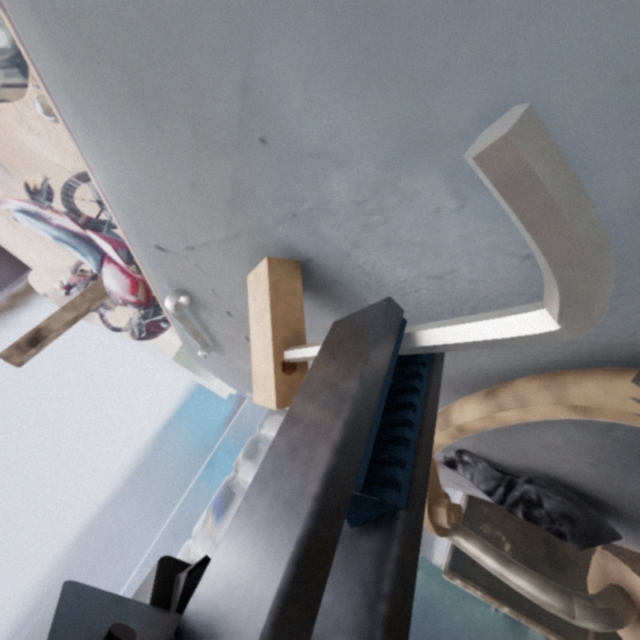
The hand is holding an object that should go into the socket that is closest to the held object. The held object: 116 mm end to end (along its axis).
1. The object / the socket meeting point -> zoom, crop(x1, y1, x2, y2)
crop(240, 300, 340, 400)
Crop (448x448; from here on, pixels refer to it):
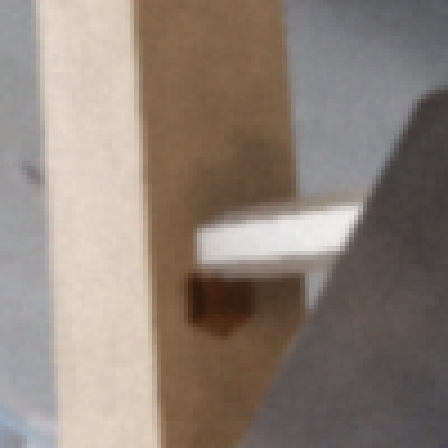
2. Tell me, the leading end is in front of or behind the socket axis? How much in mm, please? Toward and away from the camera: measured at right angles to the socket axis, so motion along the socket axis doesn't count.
0.8 mm in front
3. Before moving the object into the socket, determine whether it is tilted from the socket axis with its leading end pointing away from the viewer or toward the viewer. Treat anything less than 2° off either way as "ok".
ok
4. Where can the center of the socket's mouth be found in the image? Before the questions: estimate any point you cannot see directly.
(220, 297)
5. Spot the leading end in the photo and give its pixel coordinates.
(224, 245)
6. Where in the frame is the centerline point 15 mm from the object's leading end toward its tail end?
(287, 236)
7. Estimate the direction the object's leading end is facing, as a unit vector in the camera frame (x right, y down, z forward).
[-0.50, 0.17, 0.85]
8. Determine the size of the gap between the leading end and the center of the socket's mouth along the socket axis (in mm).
3.3
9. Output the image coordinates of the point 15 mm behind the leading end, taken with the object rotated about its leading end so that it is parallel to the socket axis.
(287, 238)
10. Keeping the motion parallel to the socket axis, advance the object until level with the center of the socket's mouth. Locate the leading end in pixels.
(211, 247)
